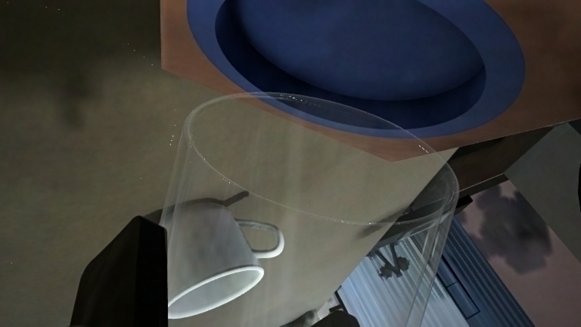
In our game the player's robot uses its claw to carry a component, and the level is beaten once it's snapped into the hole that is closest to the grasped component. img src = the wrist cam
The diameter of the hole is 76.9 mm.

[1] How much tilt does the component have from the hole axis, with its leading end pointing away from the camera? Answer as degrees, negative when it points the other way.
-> 11
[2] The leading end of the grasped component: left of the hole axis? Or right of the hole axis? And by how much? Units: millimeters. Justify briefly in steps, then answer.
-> Leading end at (313, 174), hole at (340, 74)
Gap along the axis ≈ 30.6 mm
Pushed straight in, it lands at (341, 80)
Its miss has a component of 2.0 px right
Scale that way ≈ 3.35 px/mm
Offset = 2.0 / 3.35 = 0.6 mm
=> 0.6 mm right
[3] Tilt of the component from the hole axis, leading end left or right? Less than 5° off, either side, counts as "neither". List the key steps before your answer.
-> Leading end at (313, 174)
30 mm back along its center line: (285, 280)
If it were straight, that would be at (283, 280)
The difference has a component of 1.8 px right
At about 3.86 px/mm, that's 1.8 / 3.86 = 0.5 mm
Its tail end leans asin(0.5 / 30) = 1° that way, so its leading end points left
=> neither
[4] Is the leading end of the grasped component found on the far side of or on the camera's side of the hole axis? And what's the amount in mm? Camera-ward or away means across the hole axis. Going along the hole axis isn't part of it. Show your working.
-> Leading end at (313, 174), hole at (340, 74)
Gap along the axis ≈ 30.6 mm
Pushed straight in, it lands at (341, 80)
Its miss has a component of 5.5 px away from the camera
Scale that way ≈ 1.6 px/mm
Offset = 5.5 / 1.6 = 3.4 mm
=> 3.4 mm to the far side
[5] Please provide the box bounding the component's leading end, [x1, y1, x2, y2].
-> [185, 90, 459, 224]
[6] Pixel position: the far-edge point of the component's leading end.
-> (302, 212)
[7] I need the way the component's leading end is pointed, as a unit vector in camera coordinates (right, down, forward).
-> [0.26, -0.88, 0.40]
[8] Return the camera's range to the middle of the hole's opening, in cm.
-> 11.5 cm
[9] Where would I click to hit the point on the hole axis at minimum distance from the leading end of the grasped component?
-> (312, 171)
